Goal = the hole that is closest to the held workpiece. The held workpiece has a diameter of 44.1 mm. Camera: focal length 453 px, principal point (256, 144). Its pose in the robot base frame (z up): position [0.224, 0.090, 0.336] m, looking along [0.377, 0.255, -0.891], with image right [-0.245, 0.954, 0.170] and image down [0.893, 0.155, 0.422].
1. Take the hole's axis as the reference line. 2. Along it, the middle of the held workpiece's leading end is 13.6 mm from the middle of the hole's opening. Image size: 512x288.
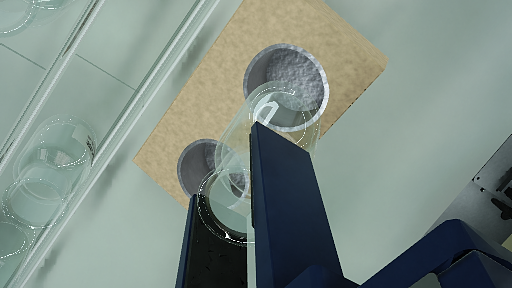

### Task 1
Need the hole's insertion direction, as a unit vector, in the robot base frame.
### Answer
[-0.02, 0.48, -0.88]
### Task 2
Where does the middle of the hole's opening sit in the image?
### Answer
(284, 88)
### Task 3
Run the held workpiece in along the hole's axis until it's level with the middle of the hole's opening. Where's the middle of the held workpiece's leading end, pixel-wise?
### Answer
(287, 112)
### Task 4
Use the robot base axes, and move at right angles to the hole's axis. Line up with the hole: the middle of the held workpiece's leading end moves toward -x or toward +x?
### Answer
-x
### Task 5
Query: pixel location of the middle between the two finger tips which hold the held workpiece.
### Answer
(247, 178)
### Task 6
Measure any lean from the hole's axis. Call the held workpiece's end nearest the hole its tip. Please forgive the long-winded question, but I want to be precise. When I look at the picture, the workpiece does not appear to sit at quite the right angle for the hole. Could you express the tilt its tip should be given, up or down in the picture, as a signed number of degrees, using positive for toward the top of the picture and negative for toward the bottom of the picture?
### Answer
-7°
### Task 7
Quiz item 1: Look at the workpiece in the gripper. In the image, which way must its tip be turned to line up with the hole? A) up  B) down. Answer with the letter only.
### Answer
B
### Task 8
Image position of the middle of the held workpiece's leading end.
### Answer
(281, 118)
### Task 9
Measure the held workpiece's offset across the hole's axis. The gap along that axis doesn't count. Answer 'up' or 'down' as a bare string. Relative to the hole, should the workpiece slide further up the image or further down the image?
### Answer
up
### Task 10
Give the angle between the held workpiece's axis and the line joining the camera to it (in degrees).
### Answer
24°
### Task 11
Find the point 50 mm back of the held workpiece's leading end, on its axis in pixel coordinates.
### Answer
(262, 160)
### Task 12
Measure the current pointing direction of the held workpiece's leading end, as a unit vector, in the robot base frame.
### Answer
[-0.10, 0.37, -0.92]
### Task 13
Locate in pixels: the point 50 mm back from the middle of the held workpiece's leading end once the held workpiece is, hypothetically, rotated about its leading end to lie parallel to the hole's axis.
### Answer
(251, 147)
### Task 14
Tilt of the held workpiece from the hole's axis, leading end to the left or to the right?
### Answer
left
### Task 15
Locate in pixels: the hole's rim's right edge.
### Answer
(324, 91)
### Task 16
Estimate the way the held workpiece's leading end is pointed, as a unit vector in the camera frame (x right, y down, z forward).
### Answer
[0.22, -0.43, 0.88]
